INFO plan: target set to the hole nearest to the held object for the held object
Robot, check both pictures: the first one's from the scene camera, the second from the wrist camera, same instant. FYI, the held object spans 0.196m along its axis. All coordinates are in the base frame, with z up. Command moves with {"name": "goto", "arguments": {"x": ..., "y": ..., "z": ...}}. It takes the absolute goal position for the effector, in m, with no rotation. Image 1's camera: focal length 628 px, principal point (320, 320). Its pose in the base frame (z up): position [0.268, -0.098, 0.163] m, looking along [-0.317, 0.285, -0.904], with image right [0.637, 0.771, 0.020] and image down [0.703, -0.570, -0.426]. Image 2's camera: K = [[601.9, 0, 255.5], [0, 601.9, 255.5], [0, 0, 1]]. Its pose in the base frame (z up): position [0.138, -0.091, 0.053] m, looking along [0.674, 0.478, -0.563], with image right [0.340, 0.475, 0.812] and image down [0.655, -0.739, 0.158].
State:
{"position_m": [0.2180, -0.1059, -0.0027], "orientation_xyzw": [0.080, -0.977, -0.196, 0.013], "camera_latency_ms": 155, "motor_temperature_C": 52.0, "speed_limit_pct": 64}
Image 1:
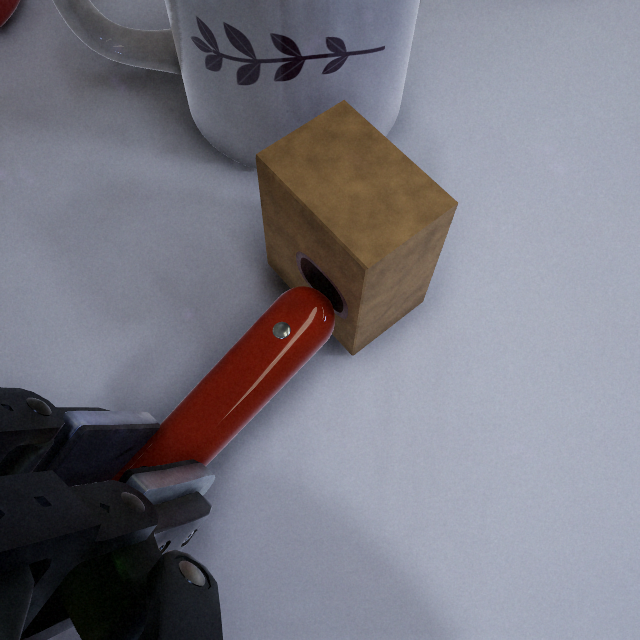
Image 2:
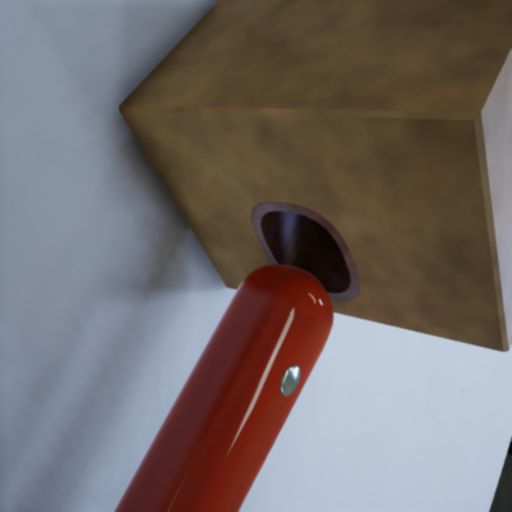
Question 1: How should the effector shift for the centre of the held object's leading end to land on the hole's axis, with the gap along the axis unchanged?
{"name": "goto", "arguments": {"x": 0.2148, "y": -0.1059, "z": -0.0025}}
